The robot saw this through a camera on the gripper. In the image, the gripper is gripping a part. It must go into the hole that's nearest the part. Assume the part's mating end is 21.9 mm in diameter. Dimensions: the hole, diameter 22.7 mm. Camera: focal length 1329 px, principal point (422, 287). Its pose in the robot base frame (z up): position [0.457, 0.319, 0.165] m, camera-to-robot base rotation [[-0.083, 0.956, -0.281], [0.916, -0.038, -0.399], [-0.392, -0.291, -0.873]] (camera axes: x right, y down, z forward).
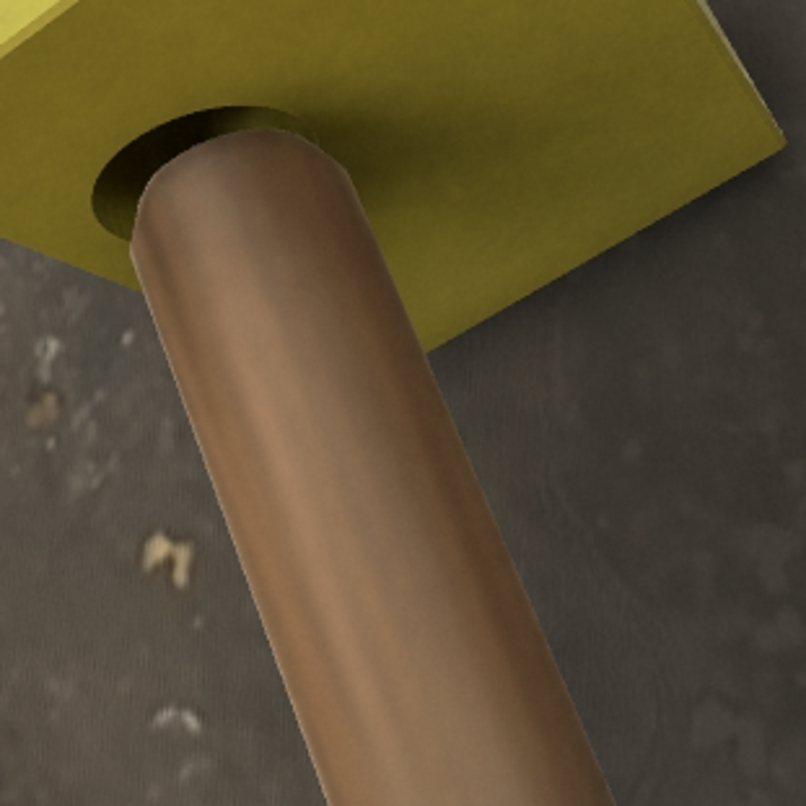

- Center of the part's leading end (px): (226, 177)
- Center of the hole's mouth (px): (208, 180)
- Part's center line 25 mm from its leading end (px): (315, 407)
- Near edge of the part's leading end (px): (210, 129)
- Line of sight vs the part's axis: 60.8 deg
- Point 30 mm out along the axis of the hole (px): (300, 454)
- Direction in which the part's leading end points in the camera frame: [-0.37, -0.85, 0.37]
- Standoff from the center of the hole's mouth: 1 mm
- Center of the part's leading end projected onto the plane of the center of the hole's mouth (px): (223, 167)

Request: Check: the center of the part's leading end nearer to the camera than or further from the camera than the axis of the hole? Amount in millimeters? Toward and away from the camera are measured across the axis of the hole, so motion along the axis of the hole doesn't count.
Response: 1 mm nearer

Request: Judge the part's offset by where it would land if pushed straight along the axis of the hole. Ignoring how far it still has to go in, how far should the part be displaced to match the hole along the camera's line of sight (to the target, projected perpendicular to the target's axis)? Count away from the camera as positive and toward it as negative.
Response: +1 mm

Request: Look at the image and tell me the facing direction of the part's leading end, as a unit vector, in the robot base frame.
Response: [-0.89, -0.46, 0.07]

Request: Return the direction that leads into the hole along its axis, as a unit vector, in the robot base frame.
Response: [-0.89, -0.45, 0.00]

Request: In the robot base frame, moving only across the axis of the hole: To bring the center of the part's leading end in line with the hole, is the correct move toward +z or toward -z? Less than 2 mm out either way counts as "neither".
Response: neither

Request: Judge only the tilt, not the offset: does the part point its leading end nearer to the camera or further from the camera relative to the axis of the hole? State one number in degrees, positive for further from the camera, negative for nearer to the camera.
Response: -3.7

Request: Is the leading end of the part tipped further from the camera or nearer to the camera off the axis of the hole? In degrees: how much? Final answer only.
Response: 3.7 deg nearer

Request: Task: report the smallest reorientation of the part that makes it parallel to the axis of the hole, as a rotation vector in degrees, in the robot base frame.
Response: [2, -4, 0]
